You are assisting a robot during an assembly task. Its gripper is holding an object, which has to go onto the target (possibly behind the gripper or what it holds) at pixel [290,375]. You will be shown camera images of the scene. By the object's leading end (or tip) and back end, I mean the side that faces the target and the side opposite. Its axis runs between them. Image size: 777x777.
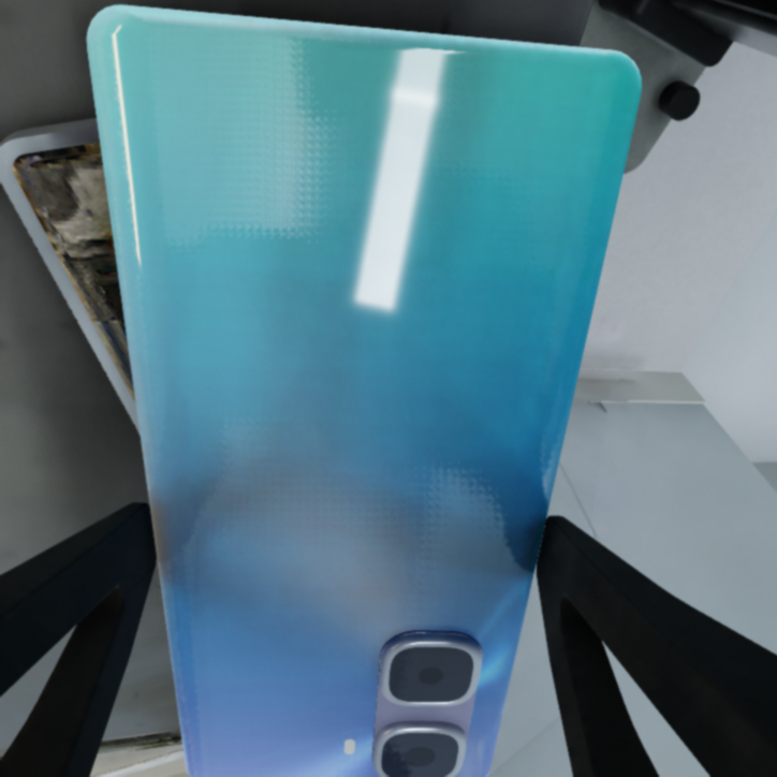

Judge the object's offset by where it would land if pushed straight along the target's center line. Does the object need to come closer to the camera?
Yes.

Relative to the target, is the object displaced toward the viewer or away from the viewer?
Away from the viewer

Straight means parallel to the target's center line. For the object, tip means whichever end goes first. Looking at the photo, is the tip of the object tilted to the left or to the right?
To the right.

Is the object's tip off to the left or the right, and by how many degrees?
The right, 9.1°

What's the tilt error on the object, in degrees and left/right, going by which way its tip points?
9.1° right

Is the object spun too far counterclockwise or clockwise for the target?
Clockwise

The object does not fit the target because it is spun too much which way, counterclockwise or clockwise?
clockwise

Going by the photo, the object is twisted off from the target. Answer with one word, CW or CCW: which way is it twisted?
CW

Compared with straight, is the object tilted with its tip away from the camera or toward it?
It's tilted with its tip away from the camera.

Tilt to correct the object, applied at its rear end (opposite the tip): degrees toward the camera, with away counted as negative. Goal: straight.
-13.4°

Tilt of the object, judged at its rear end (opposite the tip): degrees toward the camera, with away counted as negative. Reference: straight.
13.4°

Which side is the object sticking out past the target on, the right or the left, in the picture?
right
